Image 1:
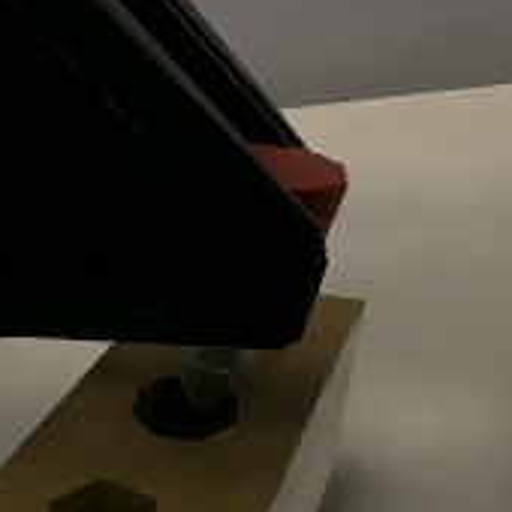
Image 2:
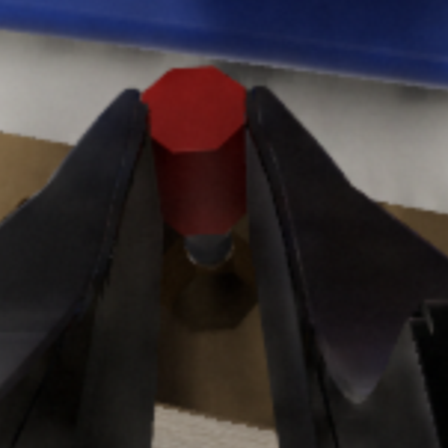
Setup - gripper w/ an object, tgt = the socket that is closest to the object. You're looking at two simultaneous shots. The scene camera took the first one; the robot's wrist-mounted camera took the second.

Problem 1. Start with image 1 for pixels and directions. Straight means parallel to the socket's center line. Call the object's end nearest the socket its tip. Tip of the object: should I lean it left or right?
Right.
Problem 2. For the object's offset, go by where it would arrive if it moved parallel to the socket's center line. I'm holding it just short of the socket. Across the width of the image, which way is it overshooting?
To the right.
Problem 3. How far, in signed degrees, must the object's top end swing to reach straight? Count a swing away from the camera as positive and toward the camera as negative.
+2°
